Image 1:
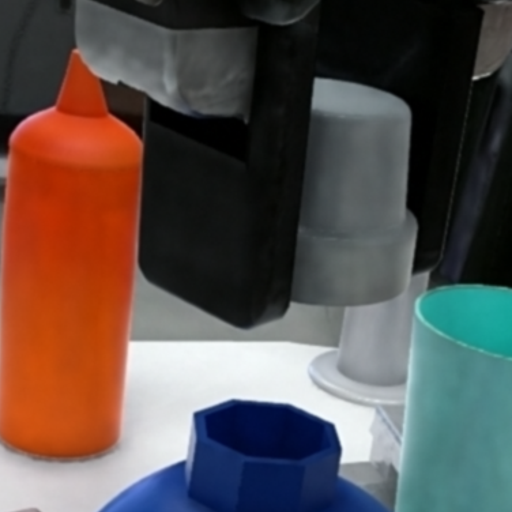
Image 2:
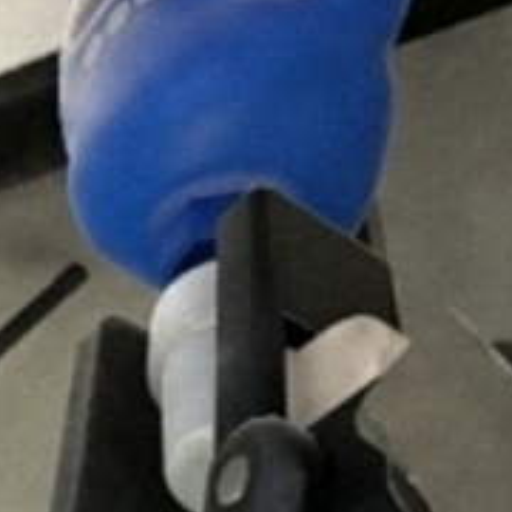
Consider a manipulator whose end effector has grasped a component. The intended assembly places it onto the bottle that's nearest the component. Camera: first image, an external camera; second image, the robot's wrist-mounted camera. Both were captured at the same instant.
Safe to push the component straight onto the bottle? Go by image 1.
No. Shift the component 3 mm left and 9 mm to the near side. Then slide it straight on.
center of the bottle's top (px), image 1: x=267, y=430
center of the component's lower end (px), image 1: x=313, y=273
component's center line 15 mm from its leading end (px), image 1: x=327, y=161
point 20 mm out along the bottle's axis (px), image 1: x=290, y=285
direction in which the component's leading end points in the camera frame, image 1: [-0.17, 0.93, 0.34]
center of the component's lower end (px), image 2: x=252, y=329
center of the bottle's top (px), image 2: x=230, y=281
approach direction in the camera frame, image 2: [-0.06, -0.70, 0.71]
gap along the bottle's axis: 19 mm
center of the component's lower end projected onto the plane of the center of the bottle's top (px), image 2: x=248, y=232
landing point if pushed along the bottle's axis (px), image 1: x=291, y=406
